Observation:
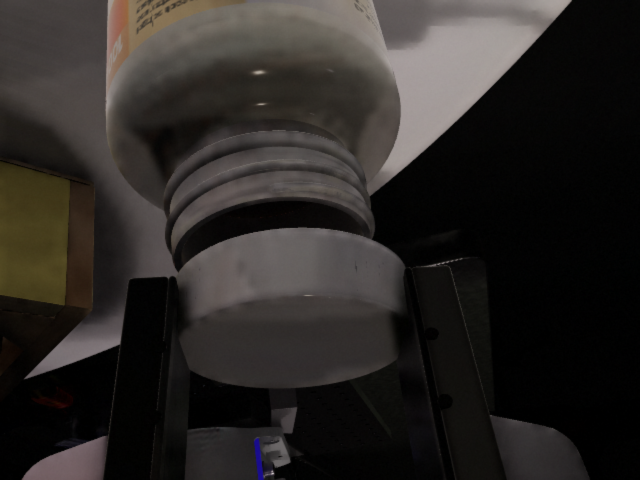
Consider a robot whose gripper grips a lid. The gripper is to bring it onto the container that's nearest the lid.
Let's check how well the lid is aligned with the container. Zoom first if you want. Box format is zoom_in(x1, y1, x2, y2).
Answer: zoom_in(20, 90, 410, 480)
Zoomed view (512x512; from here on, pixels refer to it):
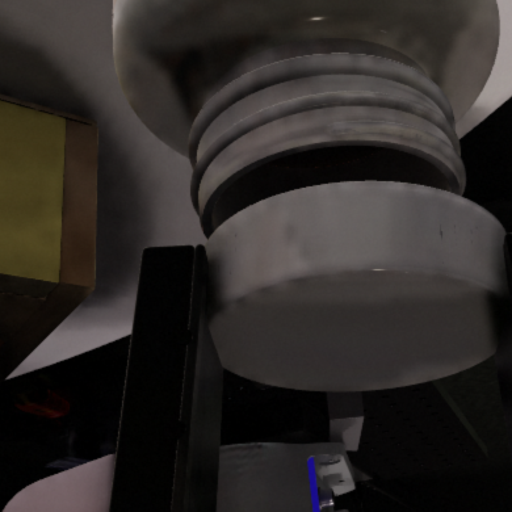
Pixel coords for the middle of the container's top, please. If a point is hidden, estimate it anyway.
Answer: (334, 213)
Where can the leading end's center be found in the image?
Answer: (356, 260)
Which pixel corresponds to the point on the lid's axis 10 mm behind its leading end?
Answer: (360, 331)
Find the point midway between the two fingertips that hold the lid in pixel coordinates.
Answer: (357, 281)
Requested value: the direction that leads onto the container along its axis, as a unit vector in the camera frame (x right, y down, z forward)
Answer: [-0.15, -0.85, 0.51]
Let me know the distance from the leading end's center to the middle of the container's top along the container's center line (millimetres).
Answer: 6.1
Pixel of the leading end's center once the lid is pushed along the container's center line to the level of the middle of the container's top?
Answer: (350, 220)
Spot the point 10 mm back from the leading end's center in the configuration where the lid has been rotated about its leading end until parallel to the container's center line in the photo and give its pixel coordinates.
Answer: (367, 330)
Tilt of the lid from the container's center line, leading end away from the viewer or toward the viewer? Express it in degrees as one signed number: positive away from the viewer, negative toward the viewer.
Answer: 0
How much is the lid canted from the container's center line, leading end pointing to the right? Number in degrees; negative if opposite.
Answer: 5
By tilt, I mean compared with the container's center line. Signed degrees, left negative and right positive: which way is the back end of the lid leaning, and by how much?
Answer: -5°
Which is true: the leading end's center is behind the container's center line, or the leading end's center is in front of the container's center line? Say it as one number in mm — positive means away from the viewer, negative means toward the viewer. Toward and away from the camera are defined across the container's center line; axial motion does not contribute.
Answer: 2.4
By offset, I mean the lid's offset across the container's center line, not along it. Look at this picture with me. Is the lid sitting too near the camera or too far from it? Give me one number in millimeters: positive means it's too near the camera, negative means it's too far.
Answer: -2.4 mm
